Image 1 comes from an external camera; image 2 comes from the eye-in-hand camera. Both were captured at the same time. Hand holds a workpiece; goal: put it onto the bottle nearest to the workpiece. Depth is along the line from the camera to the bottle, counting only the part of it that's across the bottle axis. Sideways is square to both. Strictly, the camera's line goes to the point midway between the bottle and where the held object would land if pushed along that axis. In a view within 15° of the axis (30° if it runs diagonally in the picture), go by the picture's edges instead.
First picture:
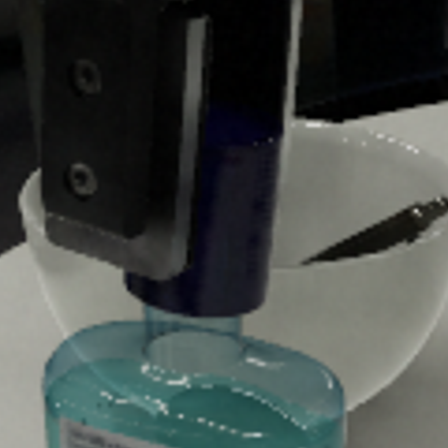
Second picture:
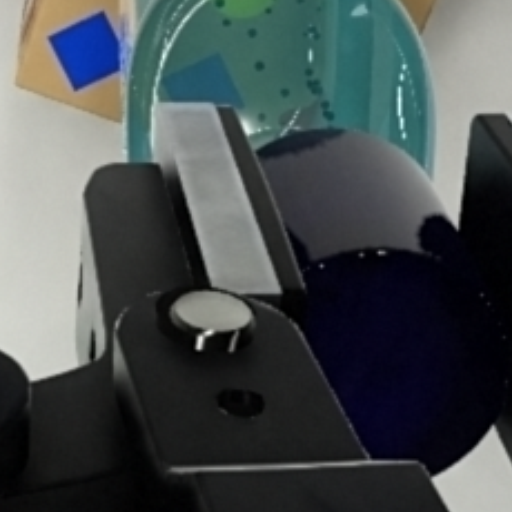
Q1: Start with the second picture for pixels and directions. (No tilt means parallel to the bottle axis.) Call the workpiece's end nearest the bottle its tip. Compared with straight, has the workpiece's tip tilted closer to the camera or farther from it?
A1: Closer to the camera.
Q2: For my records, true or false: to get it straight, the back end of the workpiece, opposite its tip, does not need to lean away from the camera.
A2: True
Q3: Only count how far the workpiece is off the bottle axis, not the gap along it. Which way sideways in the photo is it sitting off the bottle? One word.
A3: right
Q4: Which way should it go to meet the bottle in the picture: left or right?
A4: Left
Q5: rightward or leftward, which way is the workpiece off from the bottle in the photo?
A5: rightward
